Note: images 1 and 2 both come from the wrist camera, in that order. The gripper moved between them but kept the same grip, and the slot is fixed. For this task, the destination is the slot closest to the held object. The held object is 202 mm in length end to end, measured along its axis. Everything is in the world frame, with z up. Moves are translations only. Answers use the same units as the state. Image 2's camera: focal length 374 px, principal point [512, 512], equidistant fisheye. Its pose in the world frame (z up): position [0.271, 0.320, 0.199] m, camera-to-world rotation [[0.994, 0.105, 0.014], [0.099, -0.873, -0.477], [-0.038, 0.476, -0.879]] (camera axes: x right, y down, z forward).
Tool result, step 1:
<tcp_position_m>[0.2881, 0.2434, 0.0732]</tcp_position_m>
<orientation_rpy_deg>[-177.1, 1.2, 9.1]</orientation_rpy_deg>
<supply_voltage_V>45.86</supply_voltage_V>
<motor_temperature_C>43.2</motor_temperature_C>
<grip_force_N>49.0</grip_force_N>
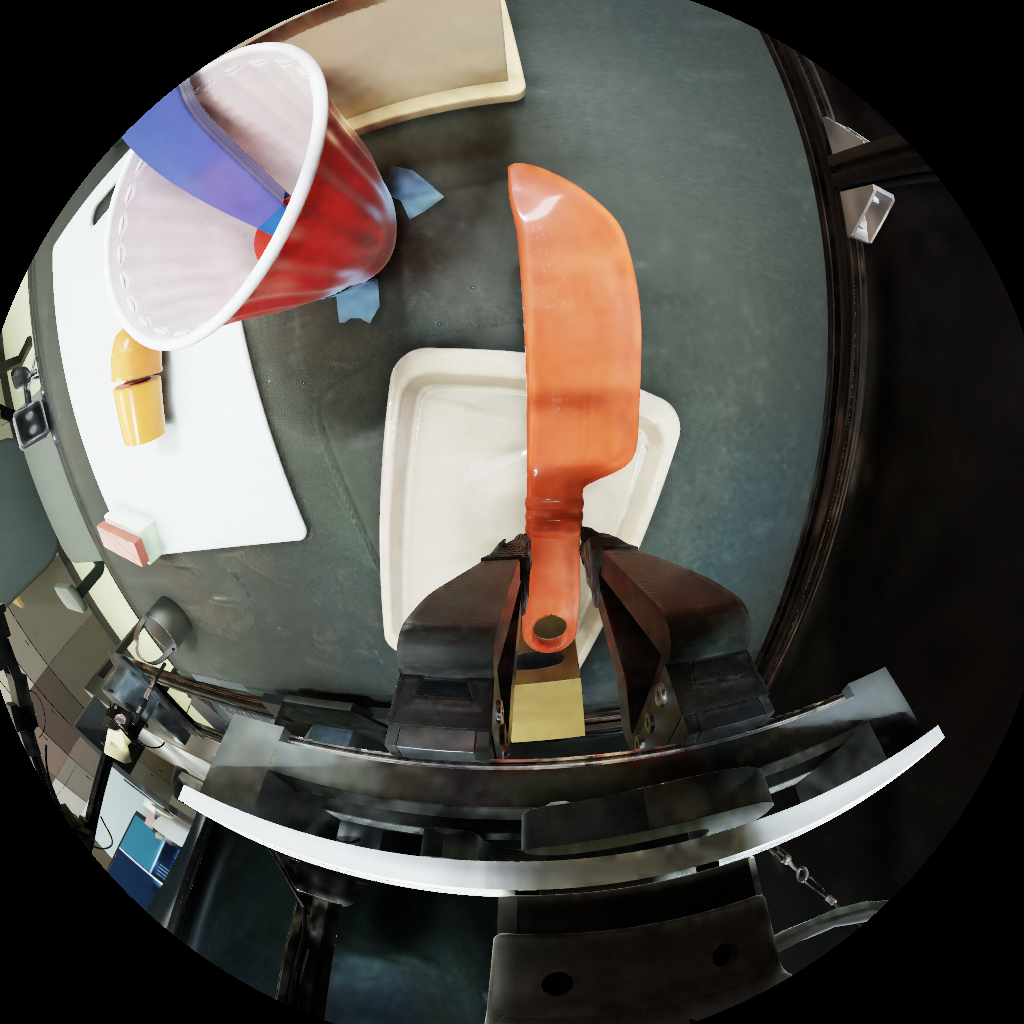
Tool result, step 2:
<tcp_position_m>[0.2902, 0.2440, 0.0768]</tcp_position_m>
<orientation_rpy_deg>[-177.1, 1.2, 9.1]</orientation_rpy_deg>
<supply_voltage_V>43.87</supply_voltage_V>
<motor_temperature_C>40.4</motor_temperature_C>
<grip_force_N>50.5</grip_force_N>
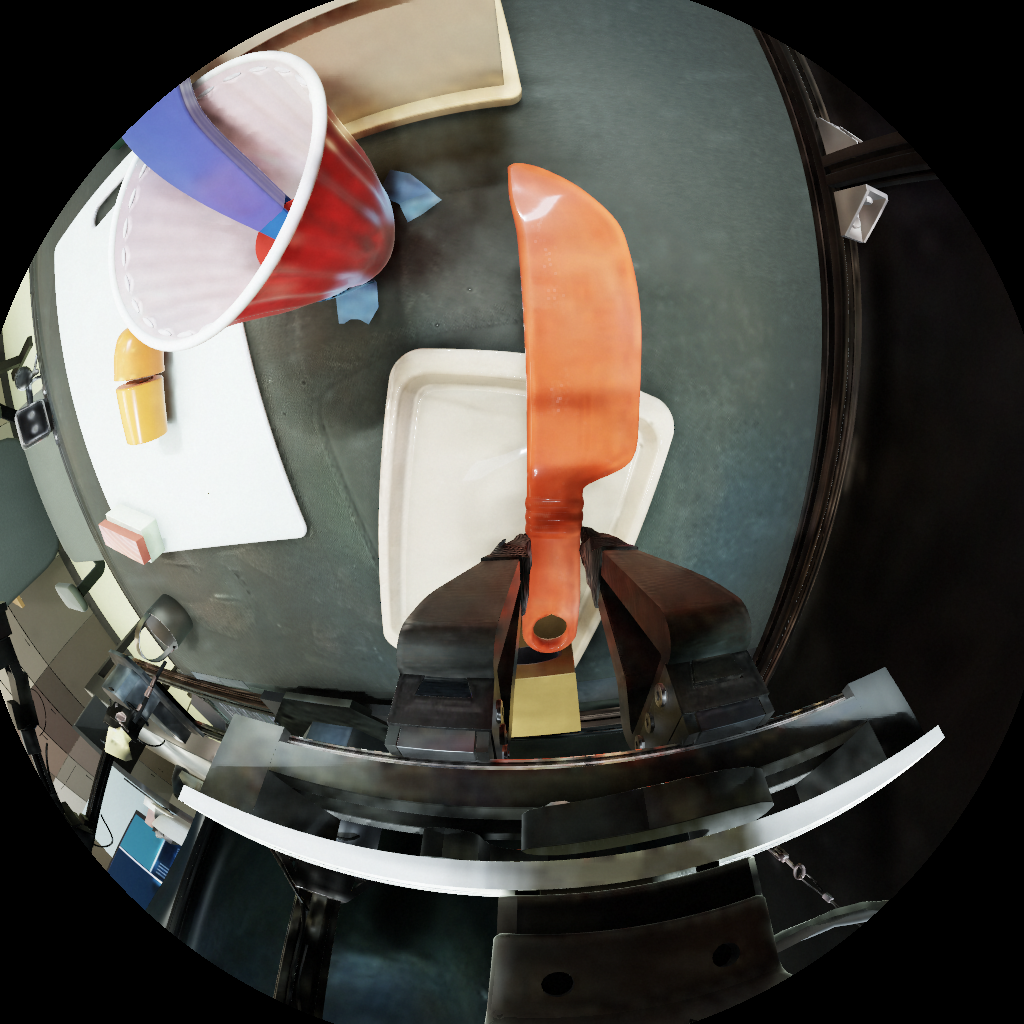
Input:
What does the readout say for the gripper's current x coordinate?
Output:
0.2902 m
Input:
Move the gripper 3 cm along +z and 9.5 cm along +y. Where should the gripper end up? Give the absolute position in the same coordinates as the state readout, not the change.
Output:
[0.2902, 0.3390, 0.1068]
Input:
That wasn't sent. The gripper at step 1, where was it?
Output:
[0.2881, 0.2434, 0.0732]
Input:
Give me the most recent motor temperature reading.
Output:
40.4 C
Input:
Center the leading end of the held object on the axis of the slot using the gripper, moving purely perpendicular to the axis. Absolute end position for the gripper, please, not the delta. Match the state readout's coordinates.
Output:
[0.2819, 0.2416, 0.0786]
